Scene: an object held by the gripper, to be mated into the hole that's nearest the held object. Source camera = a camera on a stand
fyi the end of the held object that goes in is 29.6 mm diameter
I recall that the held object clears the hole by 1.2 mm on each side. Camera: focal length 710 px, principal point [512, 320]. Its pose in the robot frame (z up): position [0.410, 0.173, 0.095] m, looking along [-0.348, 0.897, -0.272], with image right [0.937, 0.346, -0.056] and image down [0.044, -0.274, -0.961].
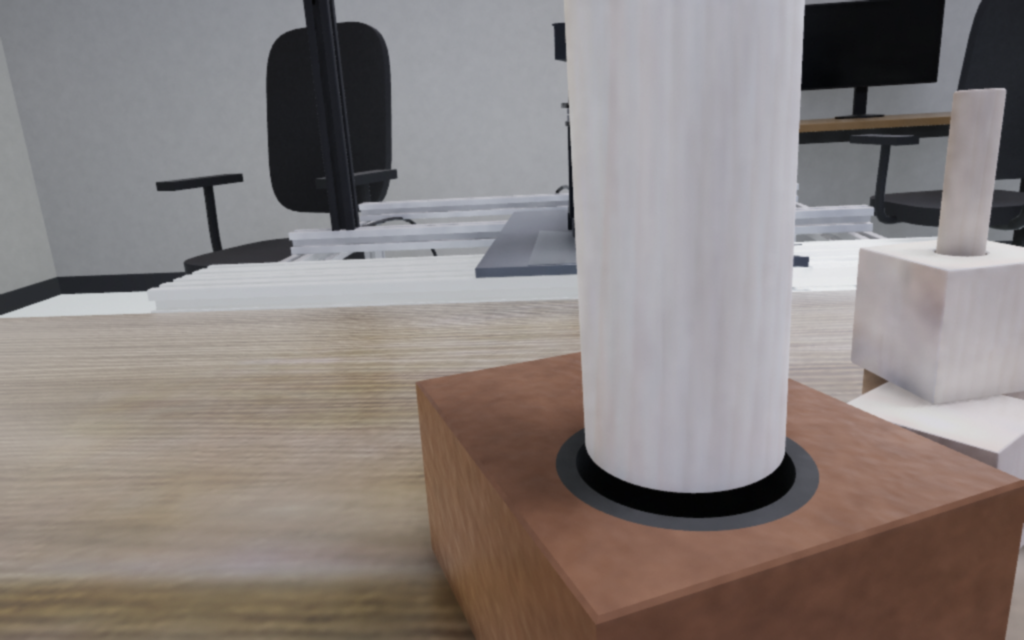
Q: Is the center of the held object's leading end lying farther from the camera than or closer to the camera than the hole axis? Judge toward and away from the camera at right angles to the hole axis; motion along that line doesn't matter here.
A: farther
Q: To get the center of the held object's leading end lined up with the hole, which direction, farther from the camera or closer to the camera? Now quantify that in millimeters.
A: closer, 2.1 mm
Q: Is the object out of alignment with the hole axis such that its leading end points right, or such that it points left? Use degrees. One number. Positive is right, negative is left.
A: 0
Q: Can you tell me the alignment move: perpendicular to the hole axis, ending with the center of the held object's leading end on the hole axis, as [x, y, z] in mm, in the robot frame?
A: [0.3, -2.1, 0.0]
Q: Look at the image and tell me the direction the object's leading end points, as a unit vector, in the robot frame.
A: [0.01, 0.03, -1.00]
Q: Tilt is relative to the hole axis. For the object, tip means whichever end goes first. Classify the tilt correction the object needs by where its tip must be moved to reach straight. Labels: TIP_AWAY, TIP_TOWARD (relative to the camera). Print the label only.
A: TIP_TOWARD
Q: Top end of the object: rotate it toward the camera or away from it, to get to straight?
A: Away
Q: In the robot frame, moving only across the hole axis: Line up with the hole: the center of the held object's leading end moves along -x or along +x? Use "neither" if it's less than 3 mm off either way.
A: neither
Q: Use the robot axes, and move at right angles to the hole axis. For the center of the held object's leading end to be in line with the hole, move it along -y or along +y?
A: -y
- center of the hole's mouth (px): [682, 460]
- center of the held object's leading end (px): [681, 442]
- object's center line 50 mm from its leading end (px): [681, 103]
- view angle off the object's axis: 63°
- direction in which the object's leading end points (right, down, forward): [0.07, 0.95, 0.30]
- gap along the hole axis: 1.9 mm
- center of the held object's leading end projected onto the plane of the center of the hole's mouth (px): [681, 454]
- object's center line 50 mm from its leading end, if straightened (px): [685, 103]
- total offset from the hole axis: 2.1 mm
